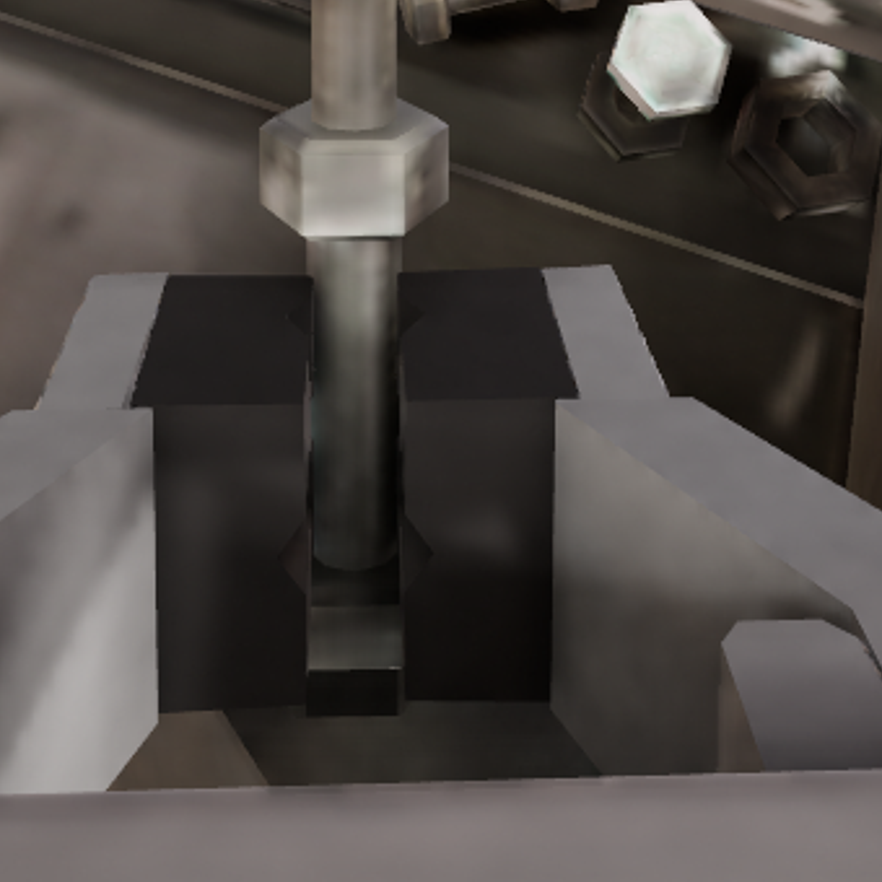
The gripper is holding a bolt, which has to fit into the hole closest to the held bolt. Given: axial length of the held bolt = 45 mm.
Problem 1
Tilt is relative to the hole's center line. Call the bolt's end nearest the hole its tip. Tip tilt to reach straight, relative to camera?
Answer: 4° toward the camera.

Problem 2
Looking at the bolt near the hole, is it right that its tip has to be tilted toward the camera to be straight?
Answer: Yes
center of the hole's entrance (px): [350, 653]
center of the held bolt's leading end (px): [354, 616]
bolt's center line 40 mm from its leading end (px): [354, 24]
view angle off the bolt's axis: 54 degrees
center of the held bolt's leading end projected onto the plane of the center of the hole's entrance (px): [354, 656]
